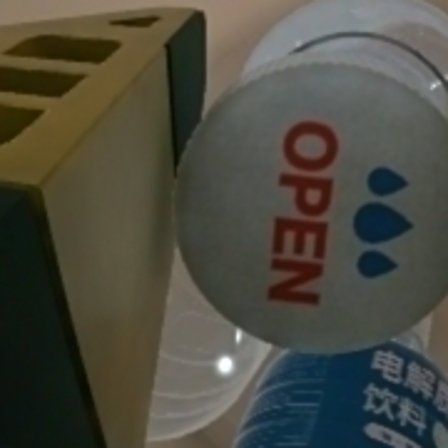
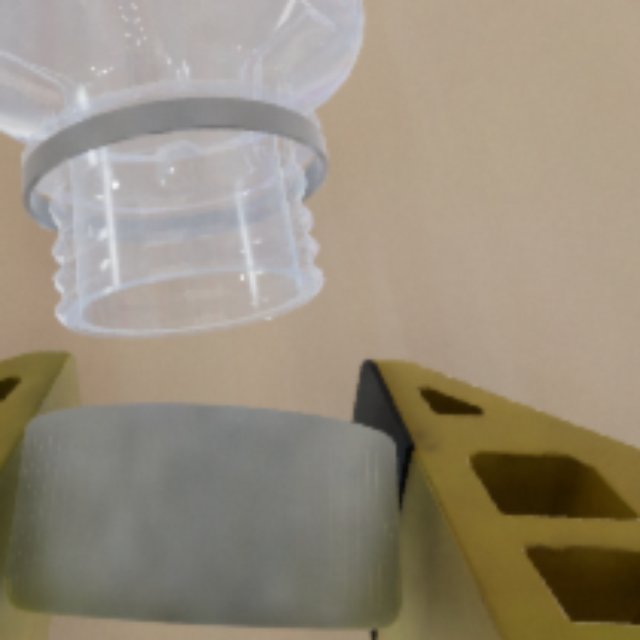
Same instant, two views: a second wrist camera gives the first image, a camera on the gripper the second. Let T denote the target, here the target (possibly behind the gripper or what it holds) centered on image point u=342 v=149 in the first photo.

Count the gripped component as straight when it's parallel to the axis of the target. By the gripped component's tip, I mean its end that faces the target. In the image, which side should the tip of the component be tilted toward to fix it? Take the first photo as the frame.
Right
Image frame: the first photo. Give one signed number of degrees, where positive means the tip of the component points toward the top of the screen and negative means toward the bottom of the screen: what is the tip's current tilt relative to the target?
5
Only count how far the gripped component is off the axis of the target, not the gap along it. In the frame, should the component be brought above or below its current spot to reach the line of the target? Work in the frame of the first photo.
Above
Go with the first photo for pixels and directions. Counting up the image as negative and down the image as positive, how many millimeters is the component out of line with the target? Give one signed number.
+3.5 mm
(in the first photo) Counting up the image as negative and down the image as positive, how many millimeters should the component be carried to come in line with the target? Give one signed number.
-3.5 mm
